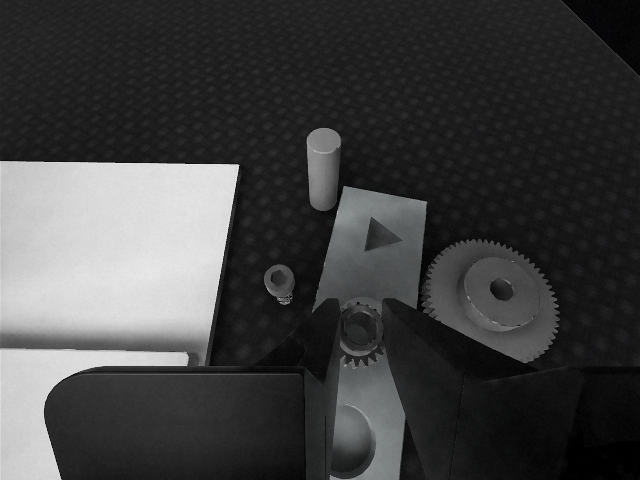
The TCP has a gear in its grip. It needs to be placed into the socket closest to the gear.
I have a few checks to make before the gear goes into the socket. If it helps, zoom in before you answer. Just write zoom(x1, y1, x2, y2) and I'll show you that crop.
zoom(300, 290, 470, 460)
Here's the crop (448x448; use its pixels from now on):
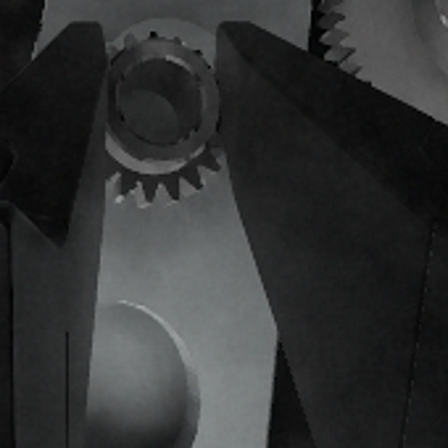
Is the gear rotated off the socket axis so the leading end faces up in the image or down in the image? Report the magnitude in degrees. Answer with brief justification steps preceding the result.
Leading end at (143, 125)
20 mm back along its center line: (160, 99)
If it were straight, that would be at (158, 96)
The difference has a component of 3.8 px down in the image
At about 8.11 px/mm, that's 3.8 / 8.11 = 0.5 mm
Its upper end leans asin(0.5 / 20) = 1° that way, so its leading end points up in the image
=> up, 1°
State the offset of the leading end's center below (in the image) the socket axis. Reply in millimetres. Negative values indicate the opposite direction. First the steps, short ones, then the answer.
Leading end at (143, 125), socket at (169, 87)
Gap along the axis ≈ 13.4 mm
Pushed straight in, it lands at (135, 141)
Its miss has a component of 53.7 px down in the image
Scale that way ≈ 6.28 px/mm
Offset = 53.7 / 6.28 = 8.6 mm
=> 8.6
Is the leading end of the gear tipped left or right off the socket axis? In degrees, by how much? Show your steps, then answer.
Leading end at (143, 125)
20 mm back along its center line: (160, 99)
If it were straight, that would be at (158, 96)
The difference has a component of 1.9 px right
At about 7.99 px/mm, that's 1.9 / 7.99 = 0.2 mm
Its upper end leans asin(0.2 / 20) = 1° that way, so its leading end points left
=> left, 1°
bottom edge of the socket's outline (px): (174, 163)
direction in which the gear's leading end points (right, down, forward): [-0.01, 0.44, 0.90]
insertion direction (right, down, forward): [0.00, 0.46, 0.89]
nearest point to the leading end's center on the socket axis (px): (180, 67)
